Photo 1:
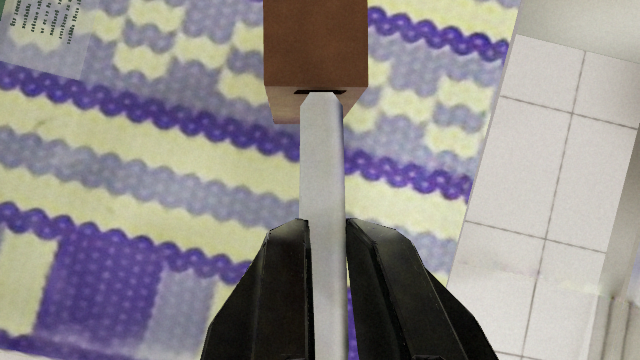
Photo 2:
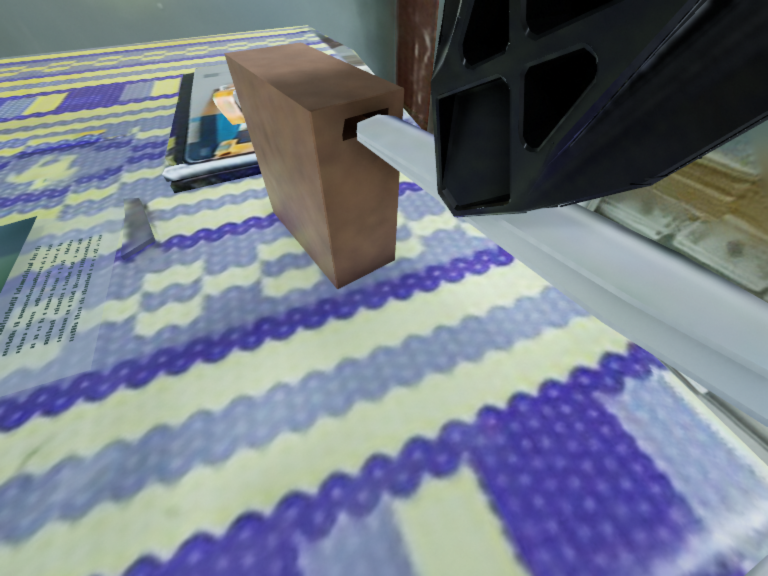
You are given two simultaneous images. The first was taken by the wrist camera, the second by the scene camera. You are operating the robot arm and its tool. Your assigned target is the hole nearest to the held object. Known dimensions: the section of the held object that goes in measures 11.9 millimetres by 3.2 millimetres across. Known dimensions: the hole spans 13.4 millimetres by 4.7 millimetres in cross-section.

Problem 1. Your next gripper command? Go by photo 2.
Turn the held object 6 degrees clockwise, as seen from its tail end. Then push it straight in.
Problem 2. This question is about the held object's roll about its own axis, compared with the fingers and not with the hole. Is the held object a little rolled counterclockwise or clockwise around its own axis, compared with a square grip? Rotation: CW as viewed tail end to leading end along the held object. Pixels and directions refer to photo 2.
Counterclockwise
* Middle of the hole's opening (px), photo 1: (319, 92)
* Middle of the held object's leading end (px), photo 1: (321, 92)
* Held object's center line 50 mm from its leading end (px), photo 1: (322, 288)
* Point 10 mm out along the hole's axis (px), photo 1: (320, 131)
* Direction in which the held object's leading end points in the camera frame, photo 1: [-0.01, -1.00, 0.02]
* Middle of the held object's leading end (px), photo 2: (367, 122)
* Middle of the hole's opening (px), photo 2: (365, 124)
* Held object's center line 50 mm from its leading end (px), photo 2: (548, 232)
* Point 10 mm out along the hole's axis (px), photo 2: (391, 139)
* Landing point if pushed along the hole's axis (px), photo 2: (367, 122)
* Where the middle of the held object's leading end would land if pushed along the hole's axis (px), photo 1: (321, 91)
